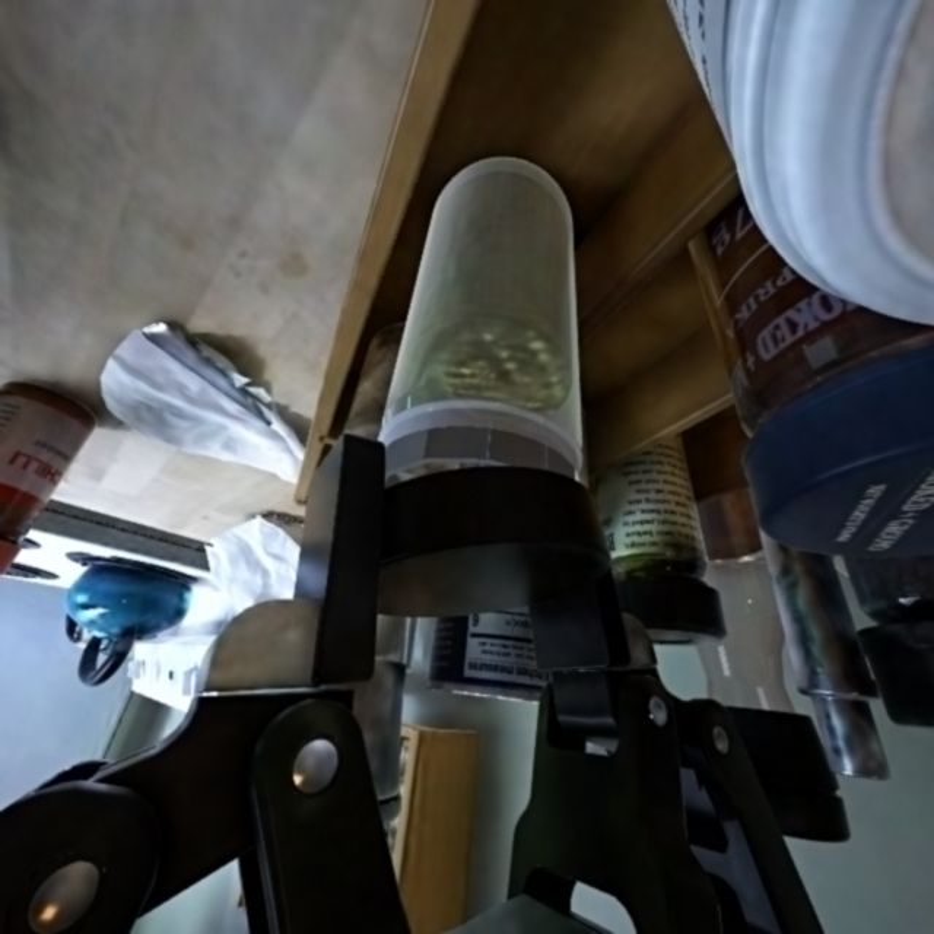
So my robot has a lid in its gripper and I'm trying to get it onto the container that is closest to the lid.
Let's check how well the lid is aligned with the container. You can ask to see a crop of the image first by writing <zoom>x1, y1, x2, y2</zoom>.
<zoom>240, 410, 670, 840</zoom>
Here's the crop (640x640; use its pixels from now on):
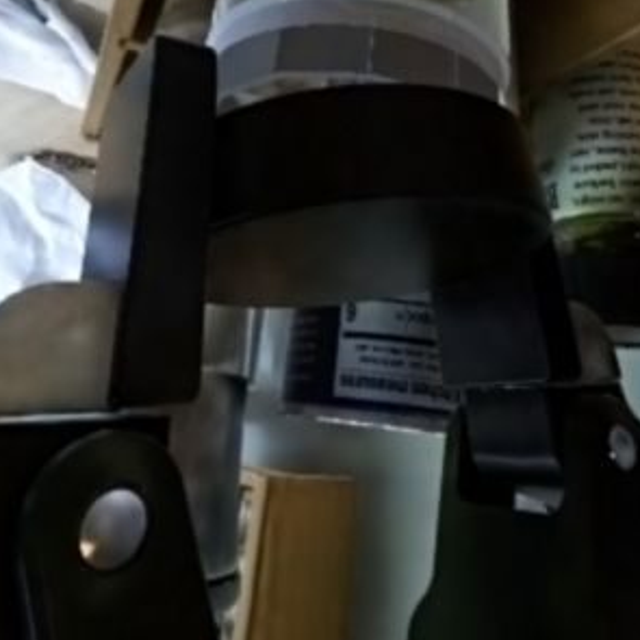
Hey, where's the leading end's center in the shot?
(343, 175)
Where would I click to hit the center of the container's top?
(348, 146)
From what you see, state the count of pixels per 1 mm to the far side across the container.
2.6
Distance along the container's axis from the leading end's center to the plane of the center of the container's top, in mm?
6.0 mm
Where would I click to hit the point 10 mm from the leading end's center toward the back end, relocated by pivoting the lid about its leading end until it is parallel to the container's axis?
(335, 247)
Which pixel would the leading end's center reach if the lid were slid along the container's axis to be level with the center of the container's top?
(347, 136)
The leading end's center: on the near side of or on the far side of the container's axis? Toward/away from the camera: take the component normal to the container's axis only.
near side
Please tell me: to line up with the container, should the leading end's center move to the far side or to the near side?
far side
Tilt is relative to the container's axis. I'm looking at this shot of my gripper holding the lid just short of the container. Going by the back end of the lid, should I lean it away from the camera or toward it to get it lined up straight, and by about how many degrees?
Away from the camera, 2°
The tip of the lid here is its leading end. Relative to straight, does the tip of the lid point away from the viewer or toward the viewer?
away
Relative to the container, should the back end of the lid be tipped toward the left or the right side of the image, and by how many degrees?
Toward the left side, 12 degrees
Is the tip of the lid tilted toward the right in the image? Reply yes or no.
no
